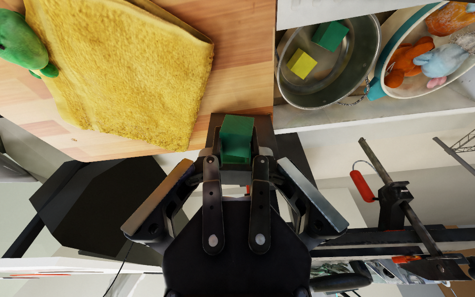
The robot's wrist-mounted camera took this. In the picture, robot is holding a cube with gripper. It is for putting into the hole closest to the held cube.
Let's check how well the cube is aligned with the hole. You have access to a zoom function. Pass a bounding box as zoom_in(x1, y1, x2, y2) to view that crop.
zoom_in(180, 90, 280, 190)
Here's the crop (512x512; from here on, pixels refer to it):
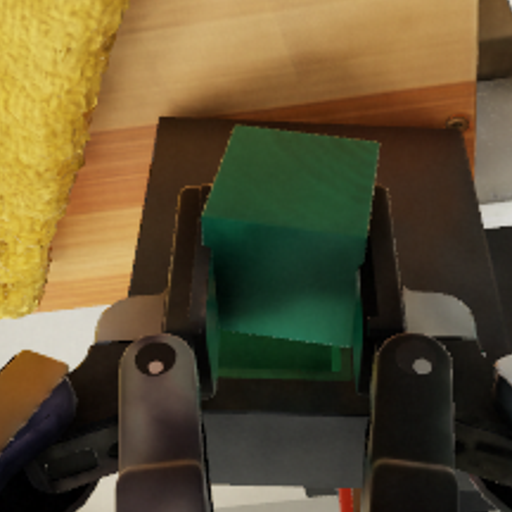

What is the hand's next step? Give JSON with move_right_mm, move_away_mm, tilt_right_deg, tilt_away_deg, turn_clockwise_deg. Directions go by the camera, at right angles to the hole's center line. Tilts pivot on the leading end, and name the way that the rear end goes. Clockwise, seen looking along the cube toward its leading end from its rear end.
{"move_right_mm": -4.0, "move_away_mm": 5.7, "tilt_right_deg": 1, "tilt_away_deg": -4, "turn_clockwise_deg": -9}

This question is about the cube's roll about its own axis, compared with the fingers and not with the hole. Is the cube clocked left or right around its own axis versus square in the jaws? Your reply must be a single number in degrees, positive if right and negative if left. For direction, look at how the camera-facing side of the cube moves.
-10
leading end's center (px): (290, 287)
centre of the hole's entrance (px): (270, 313)
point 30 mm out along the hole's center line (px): (275, 219)
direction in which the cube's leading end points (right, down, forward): [-0.04, 0.69, 0.72]
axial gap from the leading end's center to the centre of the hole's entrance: 16.0 mm
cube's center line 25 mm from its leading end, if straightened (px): (297, 200)
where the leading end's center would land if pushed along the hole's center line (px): (286, 334)
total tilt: 4°
